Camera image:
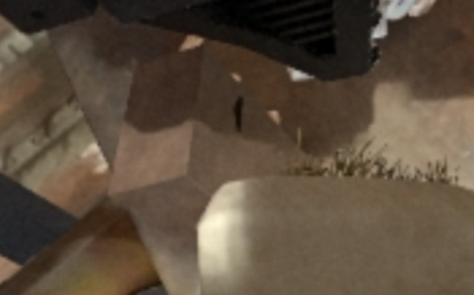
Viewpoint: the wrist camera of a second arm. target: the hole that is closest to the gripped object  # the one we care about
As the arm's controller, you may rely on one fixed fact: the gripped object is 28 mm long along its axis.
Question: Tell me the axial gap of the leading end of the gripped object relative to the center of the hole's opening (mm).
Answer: 24.4 mm

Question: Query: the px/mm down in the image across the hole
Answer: 3.0

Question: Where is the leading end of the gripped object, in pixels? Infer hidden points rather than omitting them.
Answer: [292, 69]

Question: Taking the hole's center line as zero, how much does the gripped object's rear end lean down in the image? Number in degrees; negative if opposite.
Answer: +4

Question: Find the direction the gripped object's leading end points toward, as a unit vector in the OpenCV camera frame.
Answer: [-0.96, 0.20, 0.21]

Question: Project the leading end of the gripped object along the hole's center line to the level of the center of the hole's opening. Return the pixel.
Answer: [224, 89]

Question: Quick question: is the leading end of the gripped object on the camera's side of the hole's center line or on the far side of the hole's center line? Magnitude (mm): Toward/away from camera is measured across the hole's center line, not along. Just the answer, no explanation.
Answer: Camera's side, 4.9 mm

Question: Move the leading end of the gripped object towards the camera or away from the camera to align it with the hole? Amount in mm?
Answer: Away, 4.9 mm

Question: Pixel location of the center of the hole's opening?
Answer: [237, 111]

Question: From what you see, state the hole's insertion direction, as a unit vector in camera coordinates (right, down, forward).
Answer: [-0.92, 0.26, 0.30]

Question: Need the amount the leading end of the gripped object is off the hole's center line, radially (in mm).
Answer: 9.6 mm
